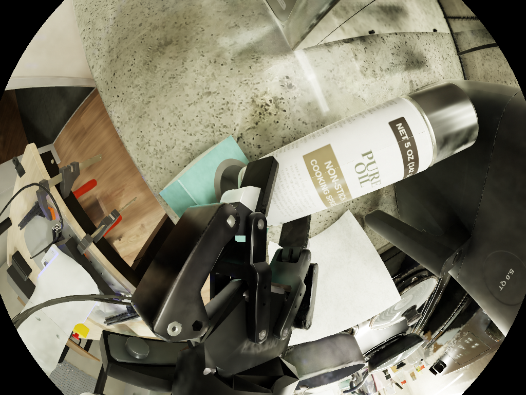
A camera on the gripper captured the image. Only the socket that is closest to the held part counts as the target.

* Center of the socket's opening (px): (243, 194)
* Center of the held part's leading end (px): (258, 196)
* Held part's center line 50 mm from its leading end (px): (317, 172)
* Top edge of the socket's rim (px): (232, 165)
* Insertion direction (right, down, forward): [-0.81, 0.30, 0.51]
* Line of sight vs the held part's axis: 63 deg
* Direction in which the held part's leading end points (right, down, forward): [-0.83, 0.34, 0.44]
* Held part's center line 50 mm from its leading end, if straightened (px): (317, 174)
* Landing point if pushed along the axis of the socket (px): (244, 202)
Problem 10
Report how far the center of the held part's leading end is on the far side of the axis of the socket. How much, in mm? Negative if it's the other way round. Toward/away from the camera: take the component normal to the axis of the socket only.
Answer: -3.0
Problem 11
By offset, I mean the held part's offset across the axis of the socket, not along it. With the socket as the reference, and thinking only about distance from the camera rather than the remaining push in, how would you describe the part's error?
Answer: Closer to the camera than the target
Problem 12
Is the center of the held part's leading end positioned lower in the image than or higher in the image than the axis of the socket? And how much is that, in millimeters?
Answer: Lower, 5.7 mm
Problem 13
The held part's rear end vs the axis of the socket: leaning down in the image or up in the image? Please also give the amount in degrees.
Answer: Up, 1 deg
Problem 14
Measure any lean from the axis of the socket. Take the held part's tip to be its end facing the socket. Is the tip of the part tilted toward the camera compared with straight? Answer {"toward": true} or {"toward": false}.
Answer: {"toward": true}
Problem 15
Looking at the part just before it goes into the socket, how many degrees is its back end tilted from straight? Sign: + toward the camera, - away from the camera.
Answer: -4°
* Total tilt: 5 deg
